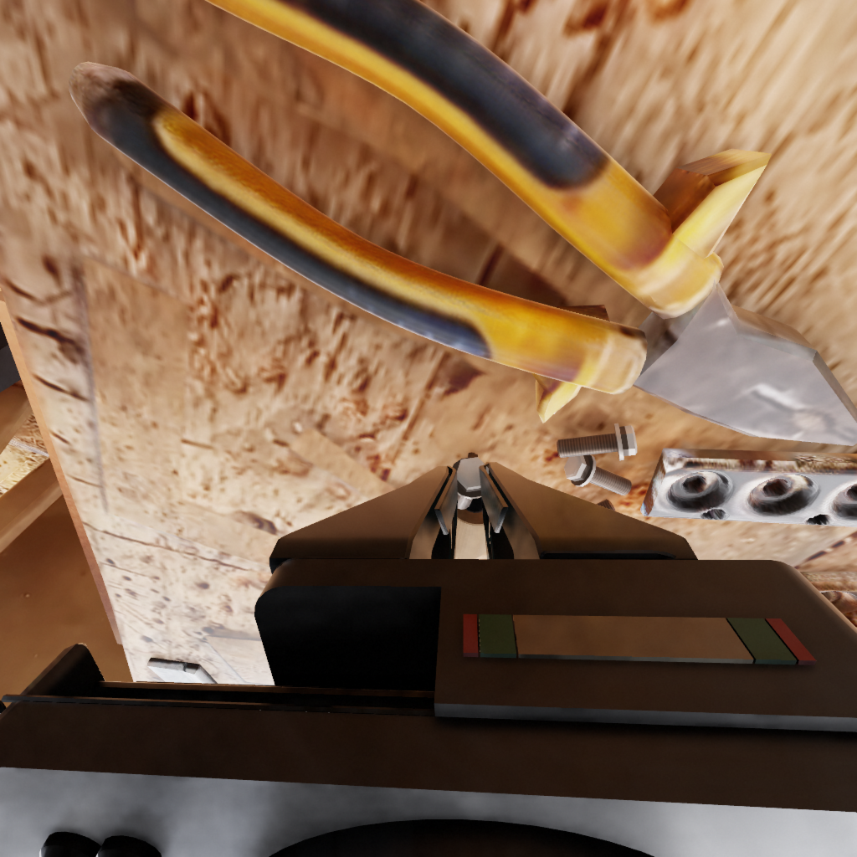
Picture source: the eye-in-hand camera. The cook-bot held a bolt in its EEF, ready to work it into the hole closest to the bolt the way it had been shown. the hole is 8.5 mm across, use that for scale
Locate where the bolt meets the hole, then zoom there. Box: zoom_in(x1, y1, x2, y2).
zoom_in(380, 390, 530, 540)
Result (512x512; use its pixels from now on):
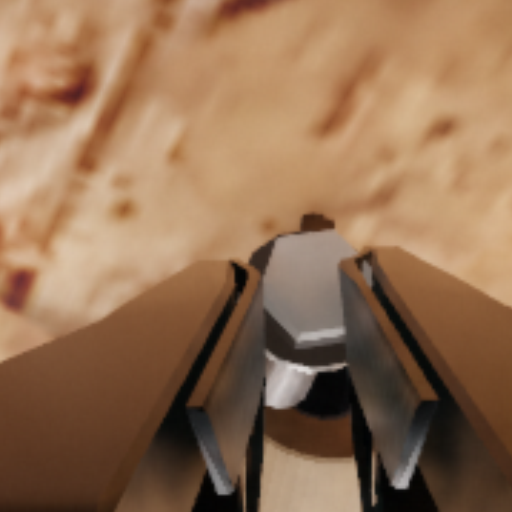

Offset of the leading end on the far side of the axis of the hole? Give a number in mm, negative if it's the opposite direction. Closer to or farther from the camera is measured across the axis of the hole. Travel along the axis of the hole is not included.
-3.1

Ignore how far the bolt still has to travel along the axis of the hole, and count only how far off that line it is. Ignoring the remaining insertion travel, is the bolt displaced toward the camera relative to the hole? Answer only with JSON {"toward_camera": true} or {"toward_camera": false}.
{"toward_camera": true}

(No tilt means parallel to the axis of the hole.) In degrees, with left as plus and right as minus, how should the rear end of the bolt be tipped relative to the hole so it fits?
+4°

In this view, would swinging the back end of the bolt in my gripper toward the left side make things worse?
No

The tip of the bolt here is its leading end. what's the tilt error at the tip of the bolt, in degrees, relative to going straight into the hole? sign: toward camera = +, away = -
-20°

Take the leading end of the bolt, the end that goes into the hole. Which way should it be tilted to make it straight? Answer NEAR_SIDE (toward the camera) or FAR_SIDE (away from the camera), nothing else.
NEAR_SIDE

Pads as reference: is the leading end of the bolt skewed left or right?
left
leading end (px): [277, 378]
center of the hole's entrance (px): [320, 384]
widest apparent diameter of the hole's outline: 81 px
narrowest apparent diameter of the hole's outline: 60 px
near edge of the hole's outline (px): [313, 415]
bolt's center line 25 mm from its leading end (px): [316, 283]
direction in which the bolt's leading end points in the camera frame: [-0.07, 0.48, 0.88]
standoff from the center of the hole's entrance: 2.9 mm
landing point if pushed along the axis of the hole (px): [273, 395]
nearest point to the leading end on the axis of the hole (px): [325, 367]
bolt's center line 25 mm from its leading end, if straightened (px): [318, 202]
